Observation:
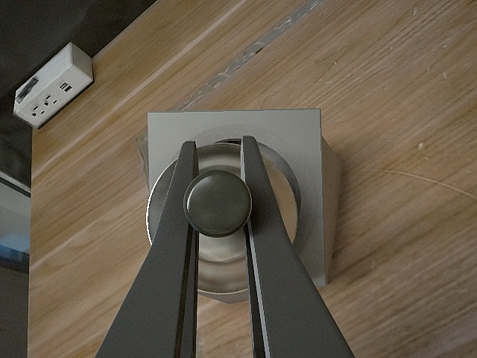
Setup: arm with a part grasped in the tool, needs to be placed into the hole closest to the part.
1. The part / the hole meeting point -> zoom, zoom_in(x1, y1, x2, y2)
zoom_in(60, 68, 350, 358)
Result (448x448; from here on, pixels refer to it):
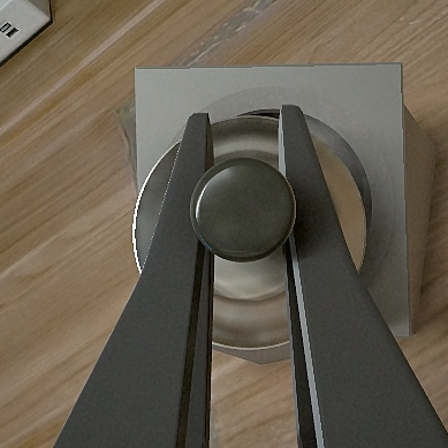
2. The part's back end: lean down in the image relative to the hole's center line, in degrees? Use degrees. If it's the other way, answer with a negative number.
-6
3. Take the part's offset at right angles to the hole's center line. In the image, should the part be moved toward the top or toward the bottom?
Top
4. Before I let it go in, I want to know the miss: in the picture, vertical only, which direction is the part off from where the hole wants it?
Down
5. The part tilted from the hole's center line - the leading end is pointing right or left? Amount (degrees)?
Right, 2°
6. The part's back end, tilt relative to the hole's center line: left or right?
Left
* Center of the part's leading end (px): x=250, y=230
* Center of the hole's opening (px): x=273, y=207
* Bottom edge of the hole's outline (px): x=273, y=307
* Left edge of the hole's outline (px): x=173, y=207
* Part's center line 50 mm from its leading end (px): x=248, y=226
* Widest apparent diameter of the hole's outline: 199 px
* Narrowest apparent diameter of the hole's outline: 196 px
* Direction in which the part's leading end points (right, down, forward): [-0.03, 0.12, 0.99]
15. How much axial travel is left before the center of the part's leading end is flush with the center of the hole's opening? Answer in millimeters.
Unclear when looking along the axis: roughly 31 to 56 mm. A look from the side would help.
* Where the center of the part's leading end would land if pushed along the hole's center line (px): x=249, y=222
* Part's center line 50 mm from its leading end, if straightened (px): x=253, y=246
